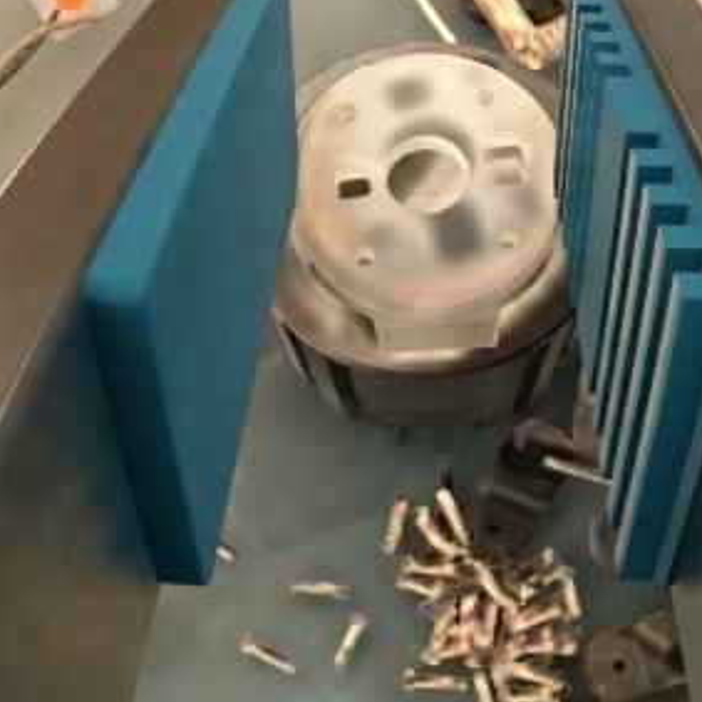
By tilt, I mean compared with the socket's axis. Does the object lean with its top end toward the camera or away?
toward
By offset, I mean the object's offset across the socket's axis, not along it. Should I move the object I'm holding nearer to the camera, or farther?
I should move it farther.
